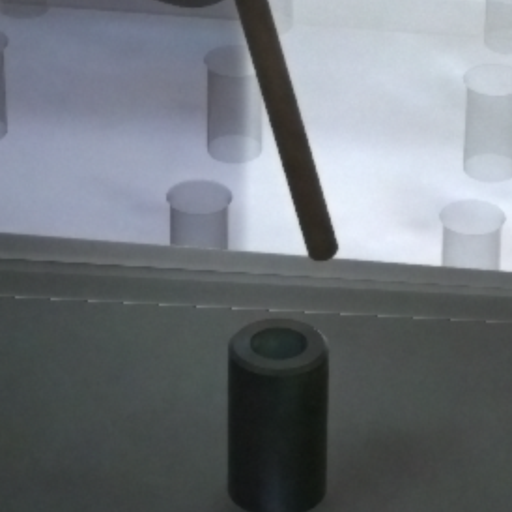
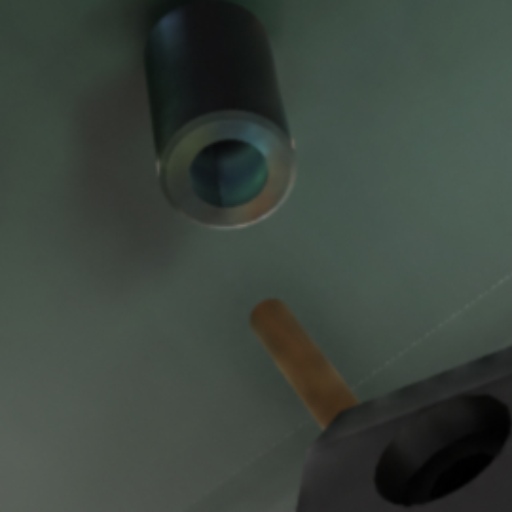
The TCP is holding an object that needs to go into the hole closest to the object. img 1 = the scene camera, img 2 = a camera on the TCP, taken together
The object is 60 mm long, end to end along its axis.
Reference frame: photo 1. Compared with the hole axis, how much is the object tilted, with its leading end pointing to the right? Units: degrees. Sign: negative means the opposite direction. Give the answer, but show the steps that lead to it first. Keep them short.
Leading end at (324, 253)
20 mm back along its center line: (262, 40)
If it were straight, that would be at (328, 34)
The difference has a component of 65.8 px to the left
At about 12.99 px/mm, that's 65.8 / 12.99 = 5.1 mm
Its tail end leans asin(5.1 / 20) = 15° that way, so its leading end points to the right
Final answer: 15
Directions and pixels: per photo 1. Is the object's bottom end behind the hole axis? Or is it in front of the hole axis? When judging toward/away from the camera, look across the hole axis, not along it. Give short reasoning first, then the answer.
Photo 1: leading end at (324, 253), hole at (278, 343)
Photo 2: leading end at (268, 316), hole at (228, 173)
Let g be the gap along the axis, d the offset away from photo 1's camera, and s the offset to the right in photo 1
s ≈ 3.5 mm
In photo 1 it looks 7.1 mm out along the axis: 0.83 g + 0.55 d = 7.1
In photo 2 it looks 0.9 mm across the axis (right is positive): 0.57 d - 0.82 s = 0.9
Solving: g = 4.2 mm, d = 6.6 mm
Final answer: Behind
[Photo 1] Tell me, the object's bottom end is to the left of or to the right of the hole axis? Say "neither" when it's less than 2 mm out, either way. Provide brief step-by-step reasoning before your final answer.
Leading end at (324, 253), hole at (278, 343)
Gap along the axis ≈ 4.2 mm
Pushed straight in, it lands at (323, 297)
Its miss has a component of 44.0 px to the right
Scale that way ≈ 12.61 px/mm
Offset = 44.0 / 12.61 = 3.5 mm
Final answer: Right
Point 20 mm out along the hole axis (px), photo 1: (281, 124)
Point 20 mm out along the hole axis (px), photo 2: (263, 374)
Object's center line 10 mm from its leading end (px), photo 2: (321, 388)
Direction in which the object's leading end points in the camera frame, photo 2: [-0.36, -0.35, 0.86]
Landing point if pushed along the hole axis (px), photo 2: (261, 277)
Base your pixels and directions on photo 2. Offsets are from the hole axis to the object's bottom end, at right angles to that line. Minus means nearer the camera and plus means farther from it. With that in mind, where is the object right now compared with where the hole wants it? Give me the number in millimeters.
+7.4 mm
